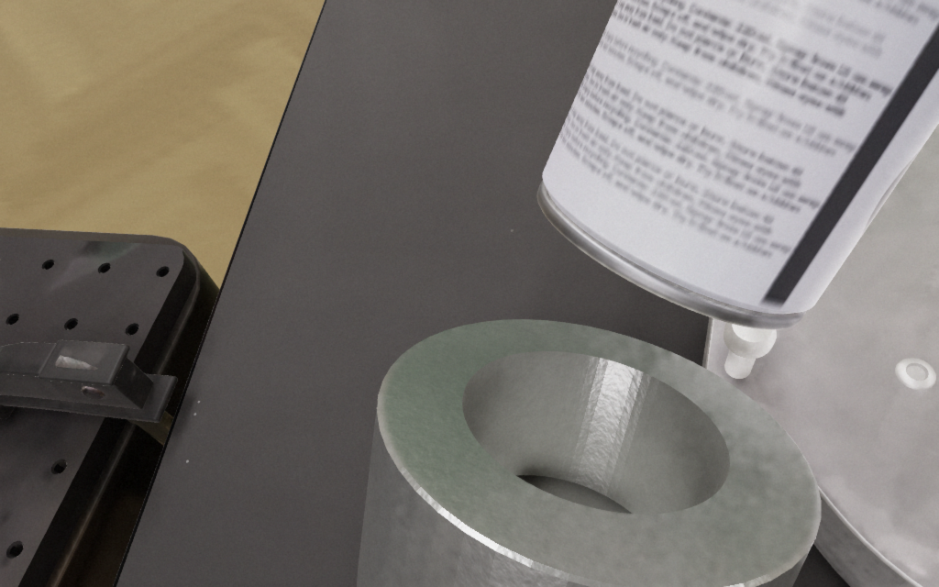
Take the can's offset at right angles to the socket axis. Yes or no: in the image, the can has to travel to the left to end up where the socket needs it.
Yes
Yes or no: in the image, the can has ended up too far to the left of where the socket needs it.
No
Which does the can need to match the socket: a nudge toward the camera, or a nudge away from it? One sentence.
It needs a nudge toward the camera.
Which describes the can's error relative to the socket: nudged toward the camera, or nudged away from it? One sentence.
It's nudged away from the camera.
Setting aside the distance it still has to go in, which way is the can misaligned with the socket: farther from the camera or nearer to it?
Farther
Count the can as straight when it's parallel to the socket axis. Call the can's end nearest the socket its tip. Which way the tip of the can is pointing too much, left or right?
It points too much to the left.
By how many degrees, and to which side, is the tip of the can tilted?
12° to the left
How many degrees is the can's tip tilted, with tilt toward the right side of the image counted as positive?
-12°
